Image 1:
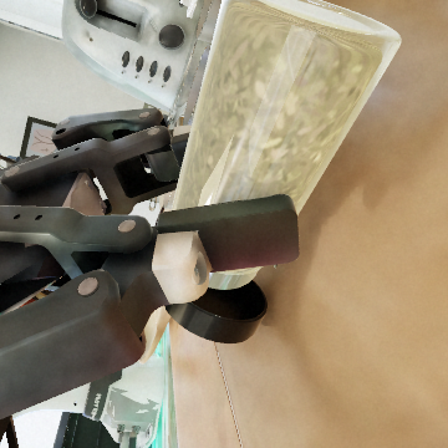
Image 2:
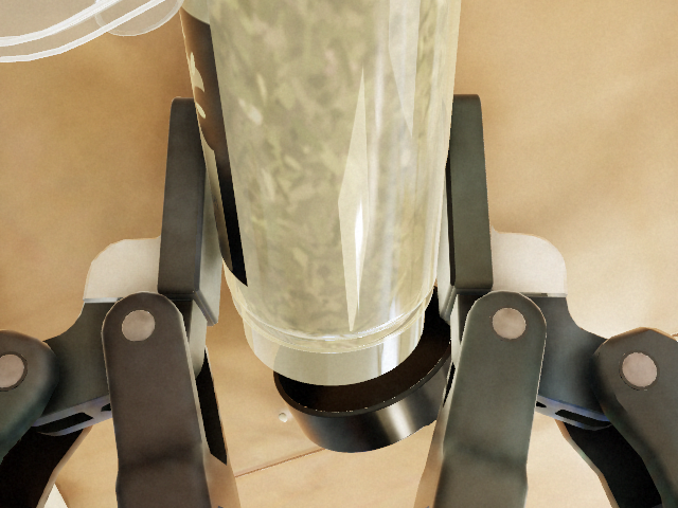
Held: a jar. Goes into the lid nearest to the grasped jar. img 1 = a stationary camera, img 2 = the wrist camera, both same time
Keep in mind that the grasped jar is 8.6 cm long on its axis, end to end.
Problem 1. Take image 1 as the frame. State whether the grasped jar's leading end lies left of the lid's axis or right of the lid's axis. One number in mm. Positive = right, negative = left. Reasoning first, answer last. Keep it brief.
Leading end at (214, 250), lid at (217, 284)
Gap along the axis ≈ 13.8 mm
Pushed straight in, it lands at (202, 277)
Its miss has a component of 16.1 px left
Scale that way ≈ 2.39 px/mm
Offset = 16.1 / 2.39 = 6.7 mm
So: -6.7

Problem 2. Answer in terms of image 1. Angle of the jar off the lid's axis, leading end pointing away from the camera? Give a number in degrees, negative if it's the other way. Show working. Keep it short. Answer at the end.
If it were straight, the jar would be seen about 65° from end-on
It's seen about 45° from end-on
Its tail end leans 65 - 45 = 20° towards the camera, so its leading end points away from the camera
So: +20
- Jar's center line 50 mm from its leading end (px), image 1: (258, 142)
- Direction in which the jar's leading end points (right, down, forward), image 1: [-0.21, 0.71, 0.67]
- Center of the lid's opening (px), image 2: (363, 340)
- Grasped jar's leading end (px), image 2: (333, 315)
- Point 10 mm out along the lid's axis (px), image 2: (348, 307)
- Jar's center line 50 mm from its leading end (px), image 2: (324, 101)
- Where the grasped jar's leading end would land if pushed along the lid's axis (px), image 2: (355, 361)

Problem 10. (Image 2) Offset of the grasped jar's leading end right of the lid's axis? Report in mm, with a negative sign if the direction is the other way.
-3.5

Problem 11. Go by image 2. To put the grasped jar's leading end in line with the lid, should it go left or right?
Right

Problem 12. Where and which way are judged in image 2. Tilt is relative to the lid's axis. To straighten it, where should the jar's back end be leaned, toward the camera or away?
It should be leaned away from the camera.

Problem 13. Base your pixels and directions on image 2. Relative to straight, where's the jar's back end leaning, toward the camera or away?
It's leaning toward the camera.
